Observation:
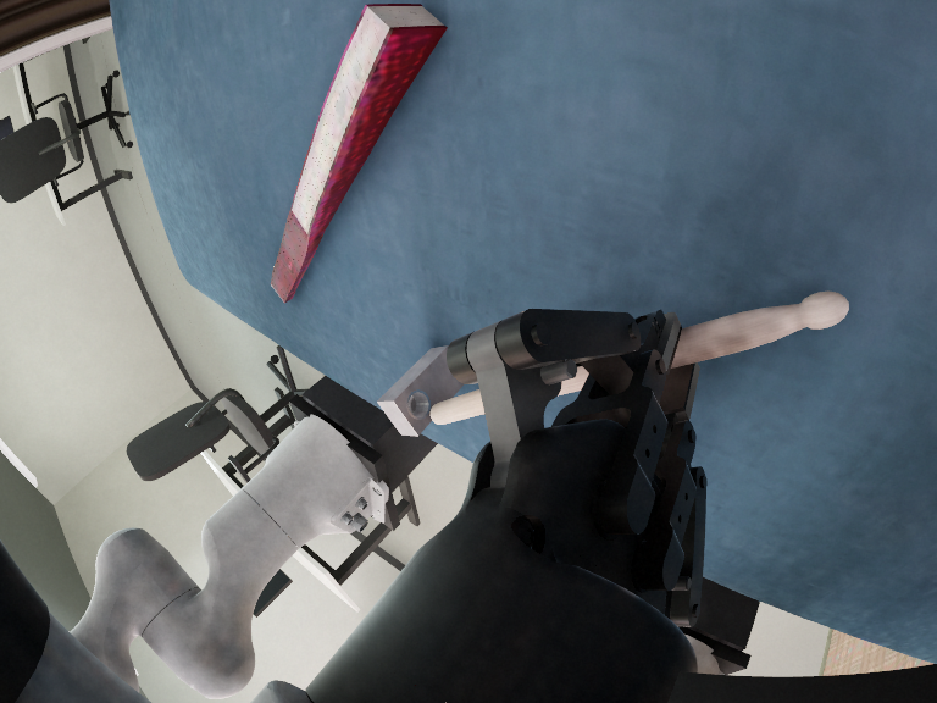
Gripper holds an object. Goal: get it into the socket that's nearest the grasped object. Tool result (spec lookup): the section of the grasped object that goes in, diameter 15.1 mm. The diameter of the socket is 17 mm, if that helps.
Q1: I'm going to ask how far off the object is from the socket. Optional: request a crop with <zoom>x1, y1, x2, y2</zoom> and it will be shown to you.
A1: <zoom>380, 360, 510, 490</zoom>
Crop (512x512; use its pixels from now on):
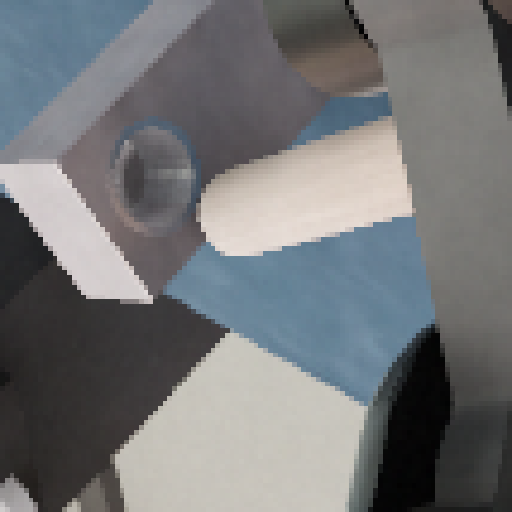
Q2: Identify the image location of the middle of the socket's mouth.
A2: x=155, y=177
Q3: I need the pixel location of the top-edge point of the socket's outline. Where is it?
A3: x=154, y=127
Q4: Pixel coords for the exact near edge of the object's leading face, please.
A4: x=195, y=216
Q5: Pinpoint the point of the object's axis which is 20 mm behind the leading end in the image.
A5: x=301, y=198
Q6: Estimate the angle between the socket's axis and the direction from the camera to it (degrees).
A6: 36.4
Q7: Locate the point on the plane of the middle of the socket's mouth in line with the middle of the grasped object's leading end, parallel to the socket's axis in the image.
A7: x=188, y=215
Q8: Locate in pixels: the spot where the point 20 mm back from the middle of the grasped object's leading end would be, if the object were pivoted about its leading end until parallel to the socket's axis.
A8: x=306, y=216
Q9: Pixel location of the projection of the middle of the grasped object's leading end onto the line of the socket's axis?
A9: x=195, y=176
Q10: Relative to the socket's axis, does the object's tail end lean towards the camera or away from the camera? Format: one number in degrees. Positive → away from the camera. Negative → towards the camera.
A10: -2.5
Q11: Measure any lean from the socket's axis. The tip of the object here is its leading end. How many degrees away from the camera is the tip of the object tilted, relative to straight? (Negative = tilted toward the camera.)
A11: 2.5°
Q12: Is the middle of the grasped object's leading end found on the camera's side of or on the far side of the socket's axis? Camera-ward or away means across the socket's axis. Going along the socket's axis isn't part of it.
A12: far side
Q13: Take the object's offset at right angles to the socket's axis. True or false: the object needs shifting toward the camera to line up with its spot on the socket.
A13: True
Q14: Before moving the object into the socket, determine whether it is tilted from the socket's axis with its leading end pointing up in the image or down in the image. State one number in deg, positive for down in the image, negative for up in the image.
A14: 8.5
